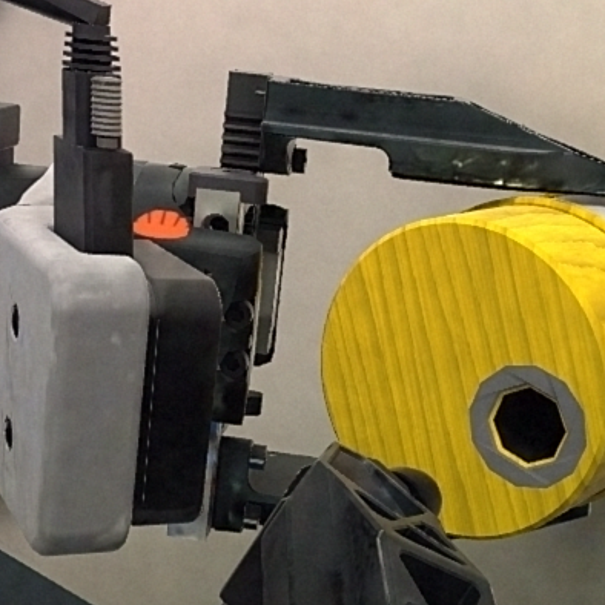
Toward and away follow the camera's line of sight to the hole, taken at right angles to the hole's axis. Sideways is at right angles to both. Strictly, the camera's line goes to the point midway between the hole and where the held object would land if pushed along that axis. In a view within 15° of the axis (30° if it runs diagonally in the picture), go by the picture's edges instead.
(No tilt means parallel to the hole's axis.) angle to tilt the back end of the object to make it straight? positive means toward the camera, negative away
-4°
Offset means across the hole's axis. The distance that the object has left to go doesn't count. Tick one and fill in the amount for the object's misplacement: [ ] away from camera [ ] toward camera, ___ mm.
Away from camera, 6.7 mm
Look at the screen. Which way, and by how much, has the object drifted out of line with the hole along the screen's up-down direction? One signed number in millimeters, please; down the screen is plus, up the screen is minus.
+2.7 mm
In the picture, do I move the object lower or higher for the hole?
Move it higher in the picture.
